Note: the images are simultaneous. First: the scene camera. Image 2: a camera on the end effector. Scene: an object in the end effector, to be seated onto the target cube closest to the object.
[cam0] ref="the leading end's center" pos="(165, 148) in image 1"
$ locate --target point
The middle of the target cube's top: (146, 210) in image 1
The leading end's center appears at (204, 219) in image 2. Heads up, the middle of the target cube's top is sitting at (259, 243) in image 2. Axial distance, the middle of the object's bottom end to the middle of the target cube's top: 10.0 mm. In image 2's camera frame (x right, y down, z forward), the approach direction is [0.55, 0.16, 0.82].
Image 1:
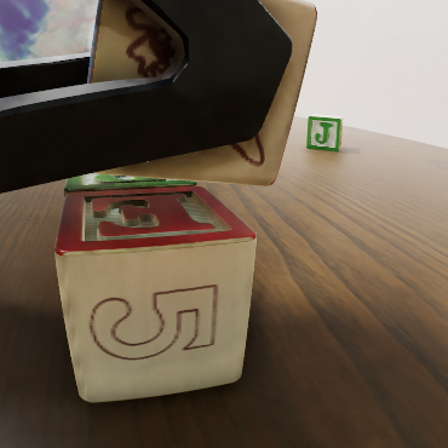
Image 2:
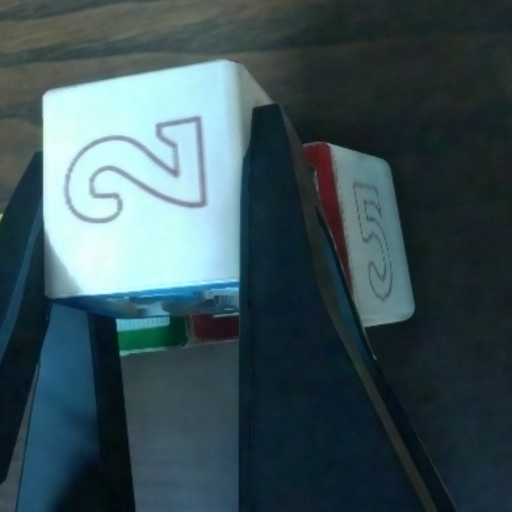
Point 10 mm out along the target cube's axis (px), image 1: (145, 153)
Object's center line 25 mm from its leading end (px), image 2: (149, 185)
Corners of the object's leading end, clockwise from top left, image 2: (117, 142), (285, 117), (304, 306), (122, 320)
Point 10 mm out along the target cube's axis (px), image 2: (232, 242)
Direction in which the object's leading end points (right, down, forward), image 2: [0.38, 0.31, 0.87]
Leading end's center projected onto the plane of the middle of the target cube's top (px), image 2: (232, 221)
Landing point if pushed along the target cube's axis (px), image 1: (165, 201)

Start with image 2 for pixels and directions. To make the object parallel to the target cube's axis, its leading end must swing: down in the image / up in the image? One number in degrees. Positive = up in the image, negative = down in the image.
9

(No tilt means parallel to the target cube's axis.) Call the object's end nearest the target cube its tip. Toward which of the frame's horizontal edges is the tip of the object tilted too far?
Toward the bottom edge

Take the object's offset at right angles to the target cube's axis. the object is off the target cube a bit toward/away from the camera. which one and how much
away, 5 mm

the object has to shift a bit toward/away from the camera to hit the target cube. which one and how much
toward, 5 mm

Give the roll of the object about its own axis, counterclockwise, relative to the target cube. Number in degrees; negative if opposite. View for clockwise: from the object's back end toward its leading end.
-1

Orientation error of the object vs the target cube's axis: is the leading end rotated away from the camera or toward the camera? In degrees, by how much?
Away, 10°

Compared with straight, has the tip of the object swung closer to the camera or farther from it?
farther

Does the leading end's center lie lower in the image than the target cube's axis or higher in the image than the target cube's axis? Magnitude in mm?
Higher, 3 mm

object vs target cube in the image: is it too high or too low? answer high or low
high

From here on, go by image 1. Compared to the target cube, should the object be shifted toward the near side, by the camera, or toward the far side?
Toward the near side, 5 mm.

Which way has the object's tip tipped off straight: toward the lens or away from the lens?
Away from the lens, by 10°.

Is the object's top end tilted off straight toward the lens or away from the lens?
Toward the lens, 10 degrees.
